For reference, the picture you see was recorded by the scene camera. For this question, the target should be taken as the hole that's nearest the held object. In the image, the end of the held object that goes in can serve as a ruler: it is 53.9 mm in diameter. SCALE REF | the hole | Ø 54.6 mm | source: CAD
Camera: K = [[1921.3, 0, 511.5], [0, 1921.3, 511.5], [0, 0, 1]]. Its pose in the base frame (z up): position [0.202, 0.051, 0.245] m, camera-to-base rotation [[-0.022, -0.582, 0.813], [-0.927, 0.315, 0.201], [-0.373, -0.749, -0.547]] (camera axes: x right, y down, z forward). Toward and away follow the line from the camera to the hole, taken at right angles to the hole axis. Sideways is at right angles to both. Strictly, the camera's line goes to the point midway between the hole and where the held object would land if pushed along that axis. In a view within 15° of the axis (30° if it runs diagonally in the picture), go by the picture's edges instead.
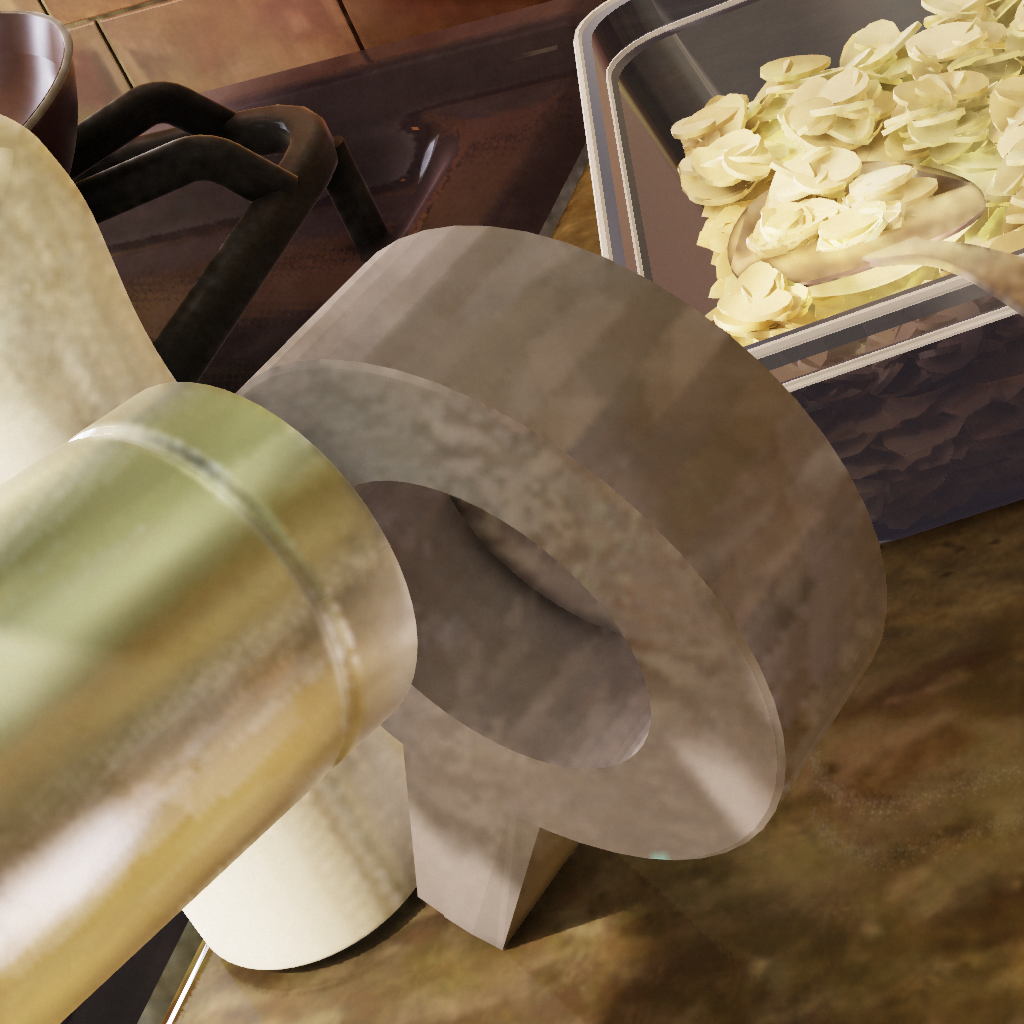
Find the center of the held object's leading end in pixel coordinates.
[259, 559]
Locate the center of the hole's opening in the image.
[481, 630]
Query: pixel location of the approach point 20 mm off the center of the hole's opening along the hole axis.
[398, 733]
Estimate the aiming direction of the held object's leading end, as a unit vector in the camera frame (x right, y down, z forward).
[0.58, -0.51, 0.64]
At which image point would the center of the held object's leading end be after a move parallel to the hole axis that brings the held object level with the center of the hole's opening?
[329, 483]
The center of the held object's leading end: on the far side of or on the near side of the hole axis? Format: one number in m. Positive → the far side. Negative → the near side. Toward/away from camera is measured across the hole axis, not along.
-0.0037
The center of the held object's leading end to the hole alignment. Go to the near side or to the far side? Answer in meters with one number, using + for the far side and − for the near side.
+0.0037
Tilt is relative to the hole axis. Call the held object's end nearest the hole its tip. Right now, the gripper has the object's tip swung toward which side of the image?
Right
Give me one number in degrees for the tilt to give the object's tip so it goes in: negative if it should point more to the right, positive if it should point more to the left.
+7°
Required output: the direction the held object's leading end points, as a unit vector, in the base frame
[0.80, -0.57, -0.18]
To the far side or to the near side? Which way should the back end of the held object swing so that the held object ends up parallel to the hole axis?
Far side
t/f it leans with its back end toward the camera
true
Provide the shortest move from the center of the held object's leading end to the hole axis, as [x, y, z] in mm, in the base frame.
[-9.1, -12.0, -25.2]
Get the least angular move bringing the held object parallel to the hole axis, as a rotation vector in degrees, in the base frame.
[-6, -8, -2]
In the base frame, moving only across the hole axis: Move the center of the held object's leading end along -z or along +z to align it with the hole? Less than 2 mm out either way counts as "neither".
-z
